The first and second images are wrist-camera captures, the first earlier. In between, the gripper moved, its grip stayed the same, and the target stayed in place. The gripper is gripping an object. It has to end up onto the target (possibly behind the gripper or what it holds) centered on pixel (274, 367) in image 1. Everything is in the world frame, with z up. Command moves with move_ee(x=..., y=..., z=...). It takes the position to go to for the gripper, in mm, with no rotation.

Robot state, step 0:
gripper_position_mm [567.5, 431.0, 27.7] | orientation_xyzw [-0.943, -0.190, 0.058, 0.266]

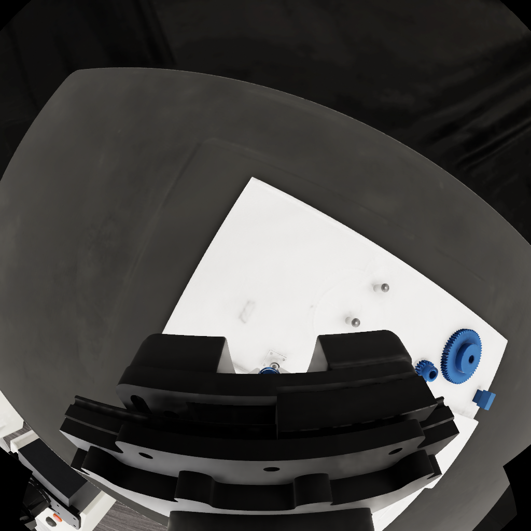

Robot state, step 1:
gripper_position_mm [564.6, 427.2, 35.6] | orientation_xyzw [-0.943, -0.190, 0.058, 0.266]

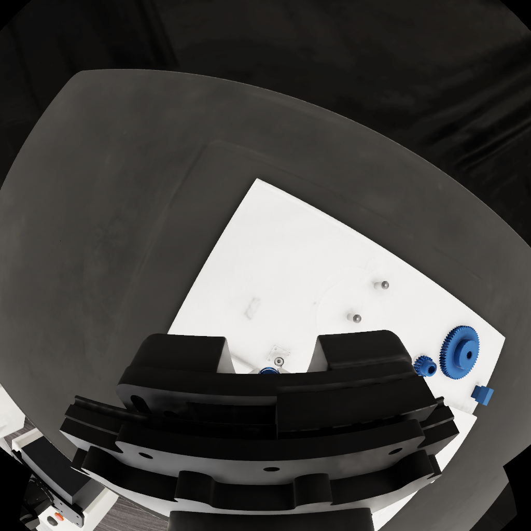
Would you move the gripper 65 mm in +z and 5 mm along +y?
move_ee(x=564.6, y=432.2, z=100.6)

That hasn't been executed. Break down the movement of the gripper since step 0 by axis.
[-2.9, -3.8, 7.9]

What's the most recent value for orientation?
[-0.943, -0.190, 0.058, 0.266]
